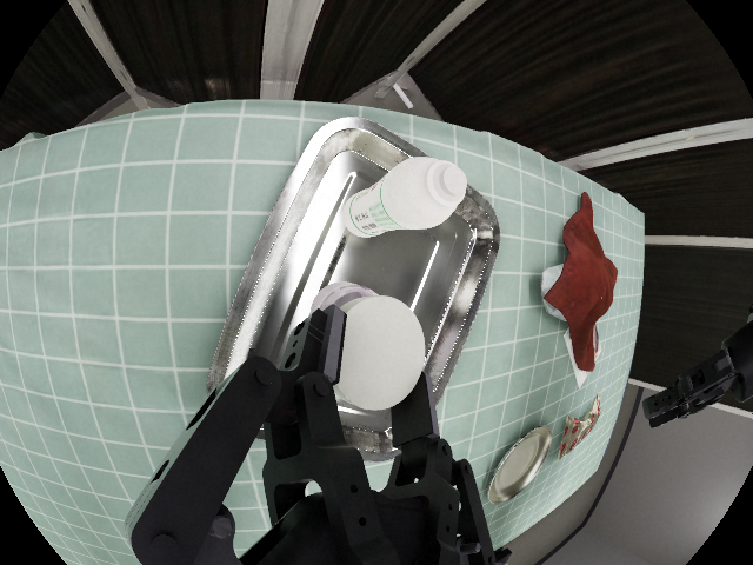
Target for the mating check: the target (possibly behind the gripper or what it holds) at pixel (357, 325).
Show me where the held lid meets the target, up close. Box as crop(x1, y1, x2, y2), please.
crop(280, 260, 460, 440)
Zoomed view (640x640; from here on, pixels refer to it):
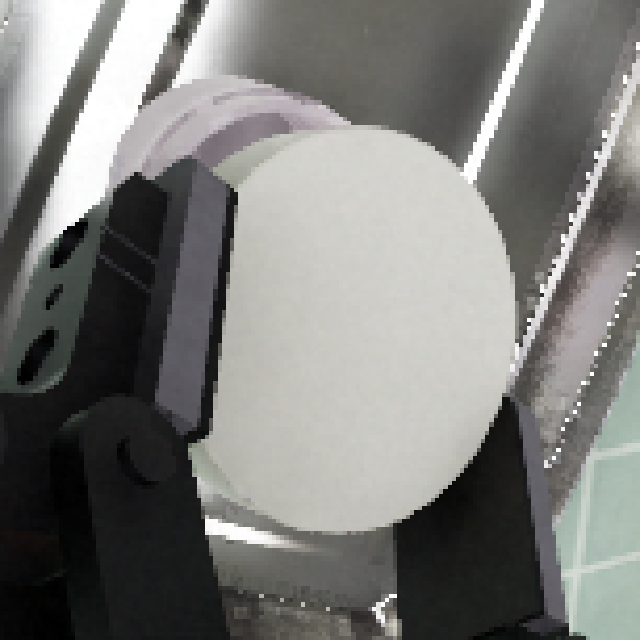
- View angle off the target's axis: 22°
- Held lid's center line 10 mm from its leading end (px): (362, 332)
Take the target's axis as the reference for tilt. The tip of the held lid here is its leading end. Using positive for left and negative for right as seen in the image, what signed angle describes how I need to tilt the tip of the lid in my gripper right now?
-14°
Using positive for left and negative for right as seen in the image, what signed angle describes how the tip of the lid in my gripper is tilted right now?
14°
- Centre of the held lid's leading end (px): (318, 325)
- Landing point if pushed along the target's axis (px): (238, 256)
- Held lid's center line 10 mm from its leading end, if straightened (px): (346, 349)
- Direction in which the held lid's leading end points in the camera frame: [-0.58, 0.11, 0.81]
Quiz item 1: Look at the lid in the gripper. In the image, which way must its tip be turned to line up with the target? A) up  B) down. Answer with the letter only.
A
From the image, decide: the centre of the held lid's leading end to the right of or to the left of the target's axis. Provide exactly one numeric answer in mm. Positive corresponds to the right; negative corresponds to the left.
-6.9
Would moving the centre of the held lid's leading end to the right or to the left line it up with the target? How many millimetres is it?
Right, 6.9 mm
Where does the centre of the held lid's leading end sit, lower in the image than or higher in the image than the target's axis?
Lower
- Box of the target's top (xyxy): [146, 100, 398, 356]
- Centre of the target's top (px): (277, 232)
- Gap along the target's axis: 38.8 mm
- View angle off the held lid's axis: 35°
